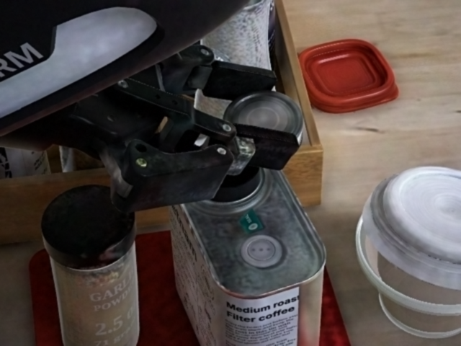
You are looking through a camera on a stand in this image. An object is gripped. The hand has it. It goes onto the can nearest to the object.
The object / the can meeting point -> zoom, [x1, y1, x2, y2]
[170, 50, 380, 260]
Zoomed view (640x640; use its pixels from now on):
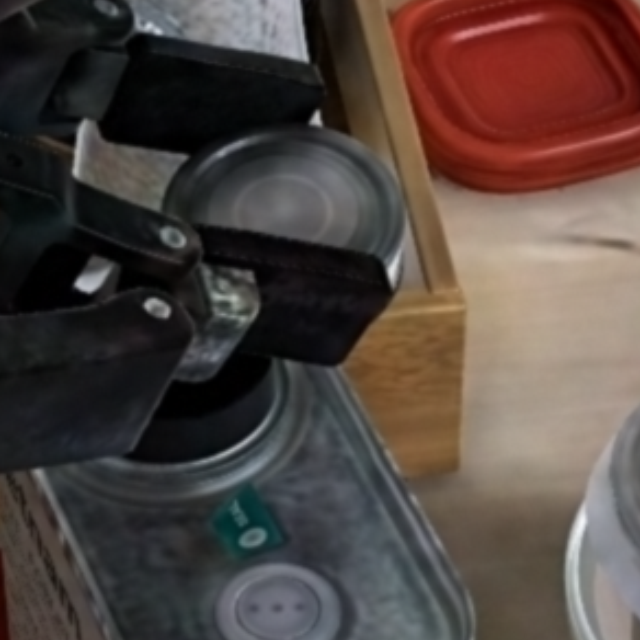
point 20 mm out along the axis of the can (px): [163, 263]
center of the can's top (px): [167, 344]
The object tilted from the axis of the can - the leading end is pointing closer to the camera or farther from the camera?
farther
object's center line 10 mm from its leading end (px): [283, 222]
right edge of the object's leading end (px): [403, 255]
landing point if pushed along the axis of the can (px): [283, 282]
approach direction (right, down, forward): [0.02, 0.69, 0.72]
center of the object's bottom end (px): [283, 258]
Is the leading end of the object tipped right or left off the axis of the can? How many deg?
0°
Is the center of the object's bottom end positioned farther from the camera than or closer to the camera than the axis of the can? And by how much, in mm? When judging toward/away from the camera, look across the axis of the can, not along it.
farther, 15 mm
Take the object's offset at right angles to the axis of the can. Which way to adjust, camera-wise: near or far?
Near.
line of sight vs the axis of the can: 44°
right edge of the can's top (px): [275, 342]
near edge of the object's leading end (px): [286, 354]
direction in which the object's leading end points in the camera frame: [0.03, 0.60, 0.80]
